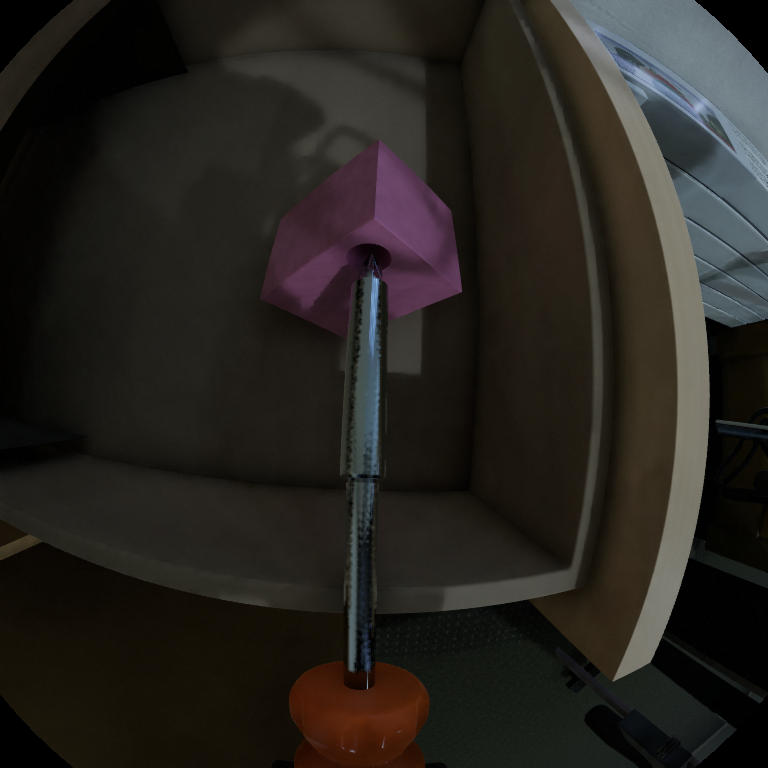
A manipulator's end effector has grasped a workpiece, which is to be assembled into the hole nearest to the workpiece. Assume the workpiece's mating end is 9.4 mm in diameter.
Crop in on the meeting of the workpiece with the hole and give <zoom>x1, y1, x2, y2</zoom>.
<zoom>320, 220, 480, 380</zoom>
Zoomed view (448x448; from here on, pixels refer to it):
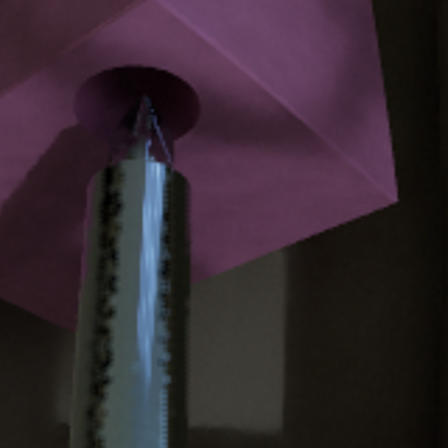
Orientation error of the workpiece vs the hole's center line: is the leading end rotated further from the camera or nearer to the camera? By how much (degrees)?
1° further
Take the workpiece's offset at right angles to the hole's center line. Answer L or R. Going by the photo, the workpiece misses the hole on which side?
R
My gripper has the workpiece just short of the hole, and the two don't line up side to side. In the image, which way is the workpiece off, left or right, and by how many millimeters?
Right, 1 mm
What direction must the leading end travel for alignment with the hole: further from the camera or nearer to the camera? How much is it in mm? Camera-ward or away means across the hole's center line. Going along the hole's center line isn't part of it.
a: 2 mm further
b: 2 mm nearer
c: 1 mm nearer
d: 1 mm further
a
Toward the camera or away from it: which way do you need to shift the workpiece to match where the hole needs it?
Away
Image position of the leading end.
(144, 97)
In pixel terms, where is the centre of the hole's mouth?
(136, 108)
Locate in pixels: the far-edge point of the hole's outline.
(134, 147)
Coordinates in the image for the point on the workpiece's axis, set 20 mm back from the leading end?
(136, 271)
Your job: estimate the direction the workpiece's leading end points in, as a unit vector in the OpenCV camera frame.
[0.02, -0.94, 0.34]
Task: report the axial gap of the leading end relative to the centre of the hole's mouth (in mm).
0
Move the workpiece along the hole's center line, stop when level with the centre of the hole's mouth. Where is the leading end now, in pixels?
(144, 95)
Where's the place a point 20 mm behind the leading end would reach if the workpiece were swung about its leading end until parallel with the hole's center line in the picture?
(136, 272)
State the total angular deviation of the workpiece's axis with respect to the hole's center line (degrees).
1
